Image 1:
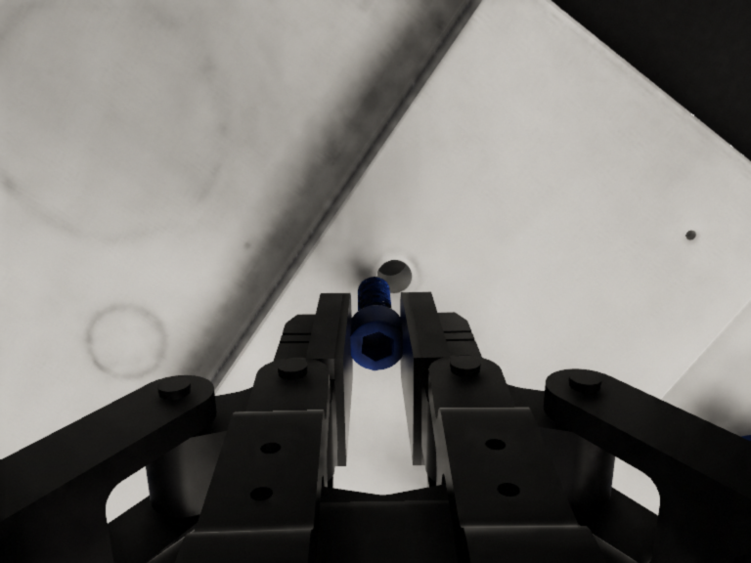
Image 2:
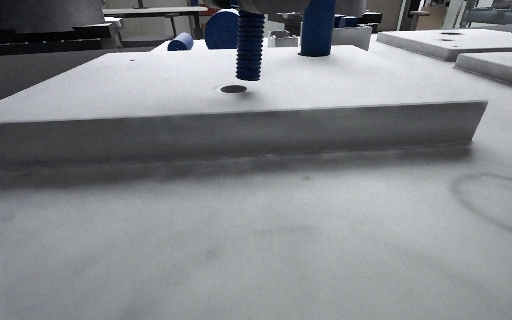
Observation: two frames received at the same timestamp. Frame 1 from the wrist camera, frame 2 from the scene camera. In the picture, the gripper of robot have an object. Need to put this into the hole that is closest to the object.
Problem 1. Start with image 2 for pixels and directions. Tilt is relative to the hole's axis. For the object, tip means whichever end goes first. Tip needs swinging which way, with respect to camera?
Away from the camera.
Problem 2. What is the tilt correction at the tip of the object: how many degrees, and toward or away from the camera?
3° away from the camera
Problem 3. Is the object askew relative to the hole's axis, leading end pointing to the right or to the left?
Left
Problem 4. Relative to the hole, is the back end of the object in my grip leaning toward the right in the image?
Yes
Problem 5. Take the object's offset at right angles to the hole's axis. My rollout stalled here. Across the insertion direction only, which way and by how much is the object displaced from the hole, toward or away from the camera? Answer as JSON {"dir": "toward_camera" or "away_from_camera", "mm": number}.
{"dir": "toward_camera", "mm": 3.3}
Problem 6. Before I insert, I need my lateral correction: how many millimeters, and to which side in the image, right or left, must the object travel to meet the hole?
5.0 mm, left
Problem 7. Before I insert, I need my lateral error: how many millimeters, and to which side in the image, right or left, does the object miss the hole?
5.0 mm, right
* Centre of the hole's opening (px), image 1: (394, 276)
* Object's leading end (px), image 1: (373, 290)
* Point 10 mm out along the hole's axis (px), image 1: (397, 289)
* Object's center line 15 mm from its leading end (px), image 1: (375, 318)
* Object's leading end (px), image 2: (247, 78)
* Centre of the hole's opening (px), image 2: (233, 88)
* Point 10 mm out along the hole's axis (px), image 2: (231, 57)
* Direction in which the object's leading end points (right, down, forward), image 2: [-0.08, 0.88, 0.47]
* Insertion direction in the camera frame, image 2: [0.02, 0.85, 0.52]
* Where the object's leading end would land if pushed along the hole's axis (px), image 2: (248, 90)
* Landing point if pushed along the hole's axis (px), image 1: (373, 284)
